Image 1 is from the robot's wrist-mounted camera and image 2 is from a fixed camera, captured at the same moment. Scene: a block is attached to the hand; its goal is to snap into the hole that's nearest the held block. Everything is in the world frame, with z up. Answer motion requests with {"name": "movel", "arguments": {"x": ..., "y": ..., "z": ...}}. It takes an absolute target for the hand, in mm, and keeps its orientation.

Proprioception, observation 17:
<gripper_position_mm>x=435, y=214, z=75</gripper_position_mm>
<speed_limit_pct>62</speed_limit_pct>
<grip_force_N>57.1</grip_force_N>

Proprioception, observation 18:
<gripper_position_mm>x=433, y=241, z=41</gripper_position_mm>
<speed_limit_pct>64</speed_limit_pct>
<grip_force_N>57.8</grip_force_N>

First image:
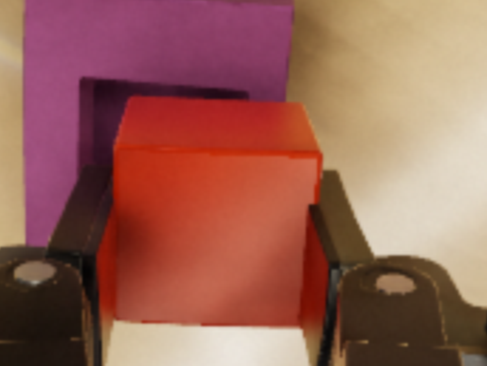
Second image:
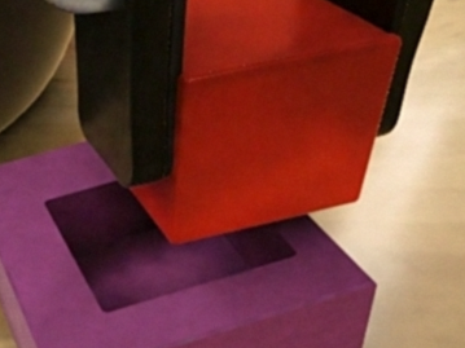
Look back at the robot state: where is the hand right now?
x=433, y=241, z=41
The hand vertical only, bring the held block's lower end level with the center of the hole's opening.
{"name": "movel", "arguments": {"x": 433, "y": 241, "z": 34}}
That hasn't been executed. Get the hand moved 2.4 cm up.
{"name": "movel", "arguments": {"x": 433, "y": 241, "z": 65}}
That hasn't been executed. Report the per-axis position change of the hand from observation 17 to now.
x=-2, y=27, z=-34
